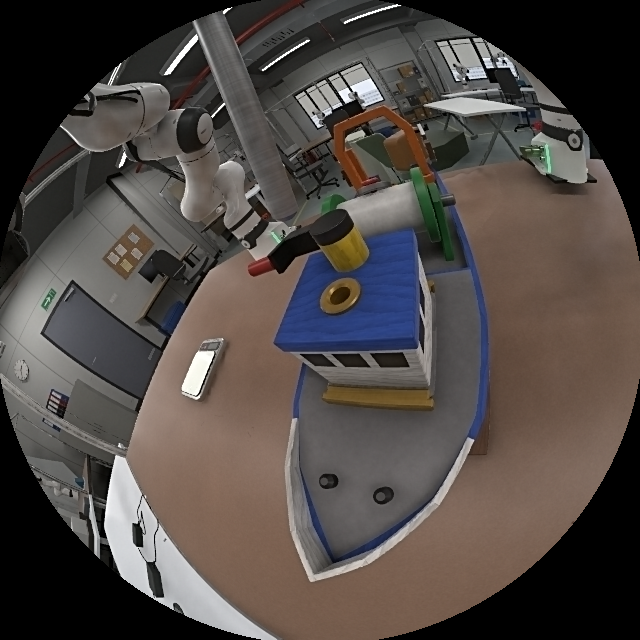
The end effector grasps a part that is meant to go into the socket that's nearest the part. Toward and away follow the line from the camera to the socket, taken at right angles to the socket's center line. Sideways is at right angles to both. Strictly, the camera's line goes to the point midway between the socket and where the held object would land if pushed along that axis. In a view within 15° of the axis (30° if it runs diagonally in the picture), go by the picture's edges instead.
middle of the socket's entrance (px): (338, 293)
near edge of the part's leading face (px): (290, 221)
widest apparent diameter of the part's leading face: 26 px
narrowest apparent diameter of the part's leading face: 8 px
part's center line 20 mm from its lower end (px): (262, 154)
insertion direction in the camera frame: [0.51, 0.55, 0.66]
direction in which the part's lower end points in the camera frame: [0.26, 0.64, 0.72]
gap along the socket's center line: 34 mm
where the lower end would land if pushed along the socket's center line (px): (342, 291)

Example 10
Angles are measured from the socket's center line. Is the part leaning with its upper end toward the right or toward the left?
Its upper end is leaning toward the right.
